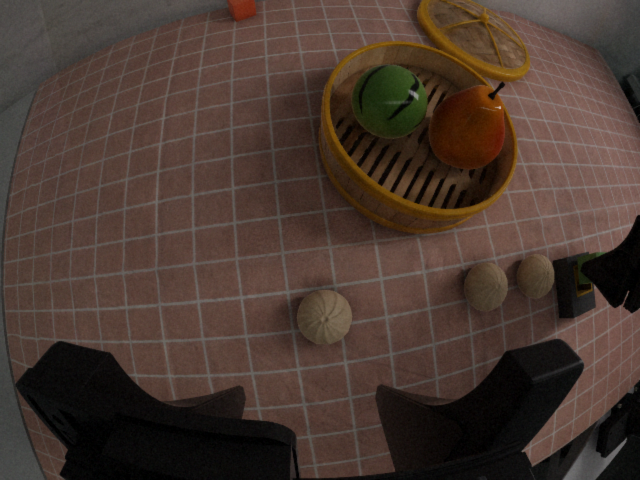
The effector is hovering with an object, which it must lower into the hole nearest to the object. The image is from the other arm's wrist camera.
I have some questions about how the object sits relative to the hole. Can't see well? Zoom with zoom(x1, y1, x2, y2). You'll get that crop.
zoom(530, 220, 630, 320)
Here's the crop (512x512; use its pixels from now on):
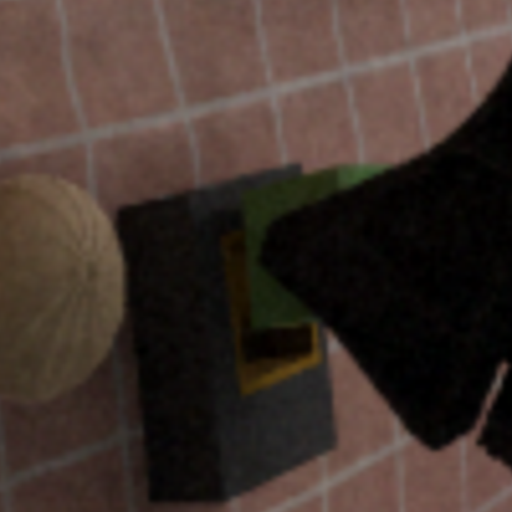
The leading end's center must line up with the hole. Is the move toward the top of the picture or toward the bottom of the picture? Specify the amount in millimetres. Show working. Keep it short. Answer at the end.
Leading end at (282, 258), hole at (273, 300)
Gap along the axis ≈ 7.5 mm
Pushed straight in, it lands at (261, 261)
Its miss has a component of 40.7 px toward the top of the picture
Scale that way ≈ 3.88 px/mm
Offset = 40.7 / 3.88 = 10.5 mm
Final answer: down, 10.5 mm
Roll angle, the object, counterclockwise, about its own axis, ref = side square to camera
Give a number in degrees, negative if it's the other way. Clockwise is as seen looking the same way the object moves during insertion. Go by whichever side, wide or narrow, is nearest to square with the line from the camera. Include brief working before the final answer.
Across its leading end, its midline runs from (276, 190) to (286, 326)
Square to the camera, that would run from (274, 190) to (288, 325)
So it's rolled about 4° clockwise
Final answer: -4
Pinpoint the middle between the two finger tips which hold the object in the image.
(297, 230)
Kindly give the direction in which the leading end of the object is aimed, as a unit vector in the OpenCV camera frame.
[-0.03, 0.20, 0.98]
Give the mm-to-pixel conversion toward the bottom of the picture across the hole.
3.9
